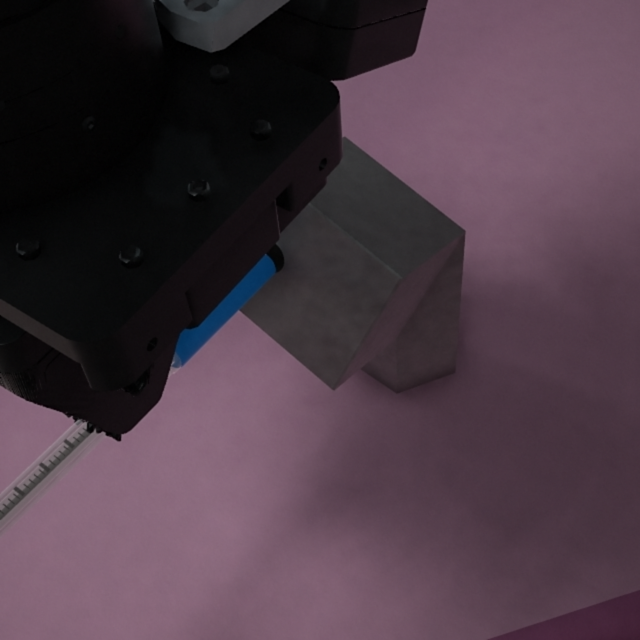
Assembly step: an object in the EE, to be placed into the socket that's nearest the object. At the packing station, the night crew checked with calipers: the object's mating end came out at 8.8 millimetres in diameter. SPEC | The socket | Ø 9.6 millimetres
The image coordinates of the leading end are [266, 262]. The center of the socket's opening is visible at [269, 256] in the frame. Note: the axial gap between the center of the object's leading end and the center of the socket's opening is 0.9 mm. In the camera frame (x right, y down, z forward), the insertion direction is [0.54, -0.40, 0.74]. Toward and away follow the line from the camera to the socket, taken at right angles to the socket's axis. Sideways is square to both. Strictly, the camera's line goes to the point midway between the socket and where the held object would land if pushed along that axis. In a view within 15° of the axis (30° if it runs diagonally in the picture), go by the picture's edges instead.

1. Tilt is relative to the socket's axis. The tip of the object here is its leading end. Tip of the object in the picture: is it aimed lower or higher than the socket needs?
higher
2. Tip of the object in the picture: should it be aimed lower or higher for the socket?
lower
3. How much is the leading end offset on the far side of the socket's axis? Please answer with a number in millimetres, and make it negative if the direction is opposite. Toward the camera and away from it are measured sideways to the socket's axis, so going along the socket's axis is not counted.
1.4
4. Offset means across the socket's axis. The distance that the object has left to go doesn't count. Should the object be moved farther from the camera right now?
No
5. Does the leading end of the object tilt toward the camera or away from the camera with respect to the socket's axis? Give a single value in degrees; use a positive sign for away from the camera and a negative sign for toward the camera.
-13
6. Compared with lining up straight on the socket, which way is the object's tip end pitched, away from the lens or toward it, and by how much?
Toward the lens, 13°
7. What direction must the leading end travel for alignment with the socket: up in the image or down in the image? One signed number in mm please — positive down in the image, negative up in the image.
-0.7
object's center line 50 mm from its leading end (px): [145, 377]
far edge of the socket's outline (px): [259, 263]
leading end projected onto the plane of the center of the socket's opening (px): [268, 261]
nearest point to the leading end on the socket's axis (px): [268, 257]
